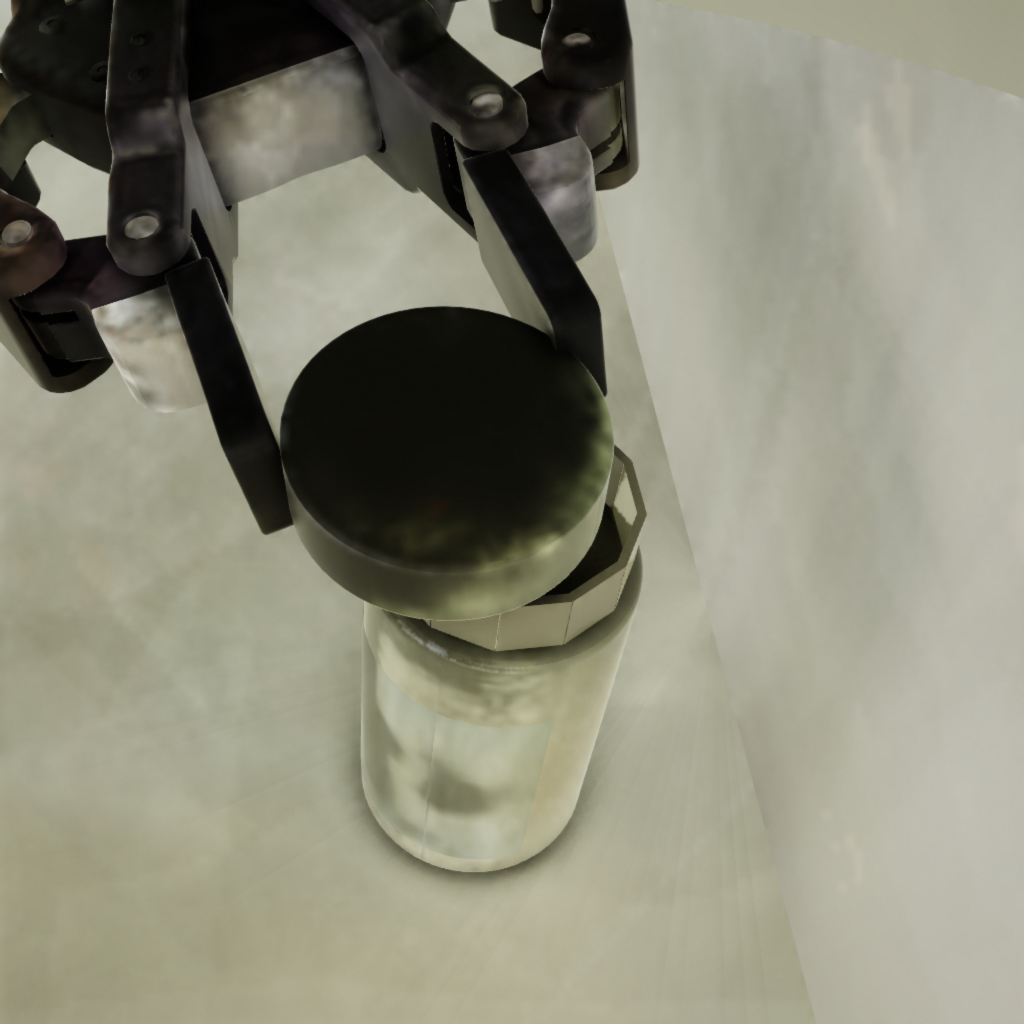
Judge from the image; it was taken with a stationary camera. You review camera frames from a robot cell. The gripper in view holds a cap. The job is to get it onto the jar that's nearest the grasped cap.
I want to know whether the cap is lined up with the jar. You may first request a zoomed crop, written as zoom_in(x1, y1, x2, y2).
zoom_in(210, 260, 830, 880)
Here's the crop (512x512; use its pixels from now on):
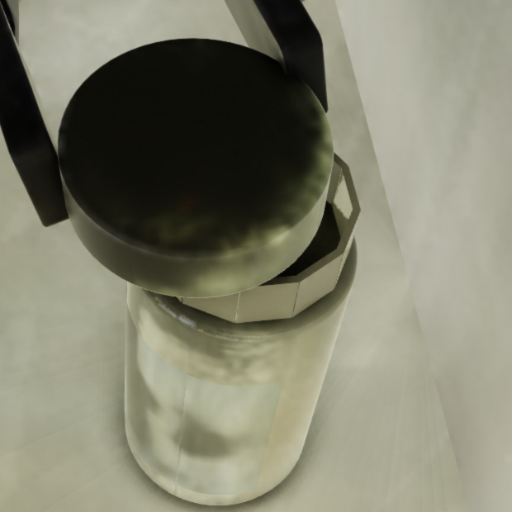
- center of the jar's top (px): (251, 195)
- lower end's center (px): (195, 187)
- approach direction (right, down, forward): [-0.09, 0.60, 0.80]
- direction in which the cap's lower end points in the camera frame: [-0.05, 0.54, 0.84]
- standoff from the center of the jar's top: 4.5 mm
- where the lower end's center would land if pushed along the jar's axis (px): (194, 203)
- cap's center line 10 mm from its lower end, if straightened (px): (198, 150)
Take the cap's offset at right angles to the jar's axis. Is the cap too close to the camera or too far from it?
Too close
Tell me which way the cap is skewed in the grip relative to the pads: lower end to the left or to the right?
left
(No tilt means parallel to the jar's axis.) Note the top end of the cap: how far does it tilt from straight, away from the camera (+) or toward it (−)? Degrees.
-4.5°
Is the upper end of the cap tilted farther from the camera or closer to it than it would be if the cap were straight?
closer
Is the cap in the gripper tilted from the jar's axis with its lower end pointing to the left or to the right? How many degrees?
1.9° right
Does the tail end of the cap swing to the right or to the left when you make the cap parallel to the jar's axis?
right
